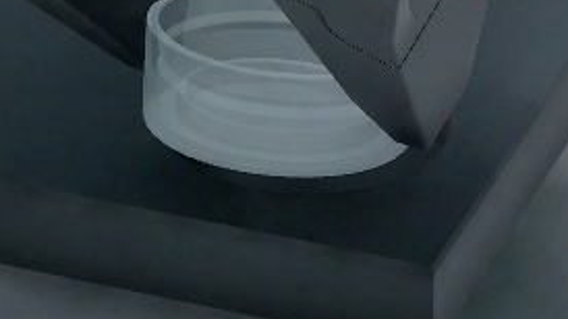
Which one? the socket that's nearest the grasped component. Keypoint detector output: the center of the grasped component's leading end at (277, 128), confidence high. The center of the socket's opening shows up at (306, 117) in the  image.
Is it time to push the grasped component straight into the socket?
No. Tilt the grasped component's top 4.5 deg left and 9.3 deg towards the camera, pivoting on its bottom. Move the grasped component 3.2 mm right and 8.6 mm away from the camera. Then slide it straight in.
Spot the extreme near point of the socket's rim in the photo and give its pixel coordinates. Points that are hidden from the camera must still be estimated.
(305, 193)
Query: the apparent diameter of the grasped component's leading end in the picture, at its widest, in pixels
270 px
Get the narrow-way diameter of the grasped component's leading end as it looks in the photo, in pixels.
98 px
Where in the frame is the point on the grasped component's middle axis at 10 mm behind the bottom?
(285, 42)
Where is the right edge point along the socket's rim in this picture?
(453, 119)
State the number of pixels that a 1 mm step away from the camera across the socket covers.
4.6
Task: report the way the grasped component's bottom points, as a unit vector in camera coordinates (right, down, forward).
[-0.08, 0.92, 0.38]
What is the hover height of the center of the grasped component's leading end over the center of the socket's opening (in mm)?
3.7 mm
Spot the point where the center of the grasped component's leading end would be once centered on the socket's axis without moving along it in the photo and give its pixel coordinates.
(306, 88)
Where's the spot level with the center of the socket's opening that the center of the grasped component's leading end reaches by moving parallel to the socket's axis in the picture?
(276, 157)
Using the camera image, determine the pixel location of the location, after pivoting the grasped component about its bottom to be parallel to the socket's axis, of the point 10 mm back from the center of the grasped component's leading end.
(277, 48)
